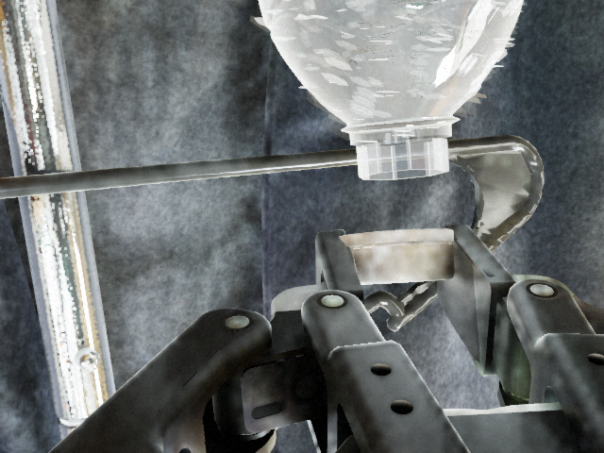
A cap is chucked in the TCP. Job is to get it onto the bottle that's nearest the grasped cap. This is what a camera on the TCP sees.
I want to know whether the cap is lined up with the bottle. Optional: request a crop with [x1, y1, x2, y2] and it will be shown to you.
[290, 140, 480, 330]
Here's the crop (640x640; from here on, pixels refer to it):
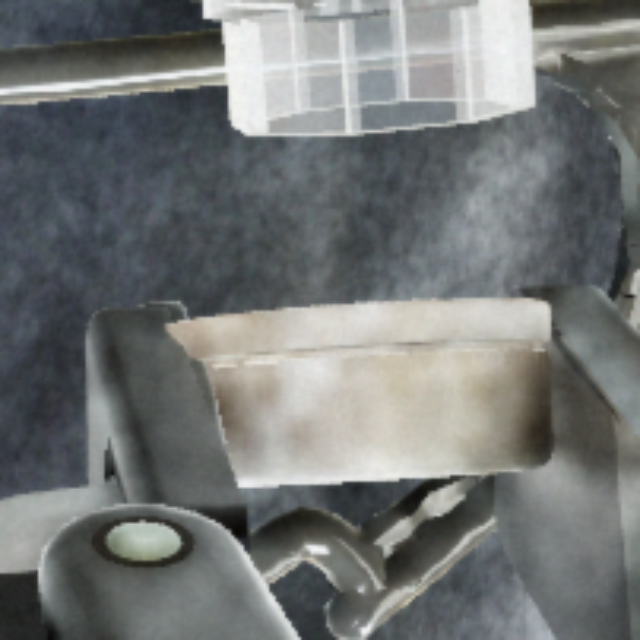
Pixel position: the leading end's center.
(351, 315)
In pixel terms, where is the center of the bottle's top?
(380, 115)
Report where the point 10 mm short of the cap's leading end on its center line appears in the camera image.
(361, 451)
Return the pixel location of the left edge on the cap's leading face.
(159, 328)
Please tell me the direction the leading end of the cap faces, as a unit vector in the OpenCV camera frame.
[-0.06, -1.00, 0.08]
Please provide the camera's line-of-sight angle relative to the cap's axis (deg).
87 degrees
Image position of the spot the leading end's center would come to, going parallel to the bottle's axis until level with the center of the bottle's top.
(337, 131)
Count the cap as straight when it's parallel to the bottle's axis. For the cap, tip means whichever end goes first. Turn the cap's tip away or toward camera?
toward
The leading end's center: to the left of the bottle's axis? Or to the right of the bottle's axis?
Left
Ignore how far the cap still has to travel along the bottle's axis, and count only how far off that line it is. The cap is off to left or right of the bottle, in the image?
Left
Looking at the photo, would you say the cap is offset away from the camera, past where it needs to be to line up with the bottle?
No
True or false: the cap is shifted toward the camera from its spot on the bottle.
True
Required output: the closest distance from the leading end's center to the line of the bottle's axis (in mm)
9 mm
